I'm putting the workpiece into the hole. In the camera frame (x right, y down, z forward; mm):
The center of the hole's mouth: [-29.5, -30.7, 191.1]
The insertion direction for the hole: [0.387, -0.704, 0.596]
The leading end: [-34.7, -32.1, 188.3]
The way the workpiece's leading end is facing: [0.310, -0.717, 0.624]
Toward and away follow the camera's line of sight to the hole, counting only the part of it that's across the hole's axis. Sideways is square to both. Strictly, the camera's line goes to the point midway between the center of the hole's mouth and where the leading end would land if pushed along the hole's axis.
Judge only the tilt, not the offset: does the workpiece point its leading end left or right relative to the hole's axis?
left
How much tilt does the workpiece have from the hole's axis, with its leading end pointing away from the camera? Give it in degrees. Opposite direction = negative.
3
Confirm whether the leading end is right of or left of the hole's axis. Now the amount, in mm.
left, 5 mm
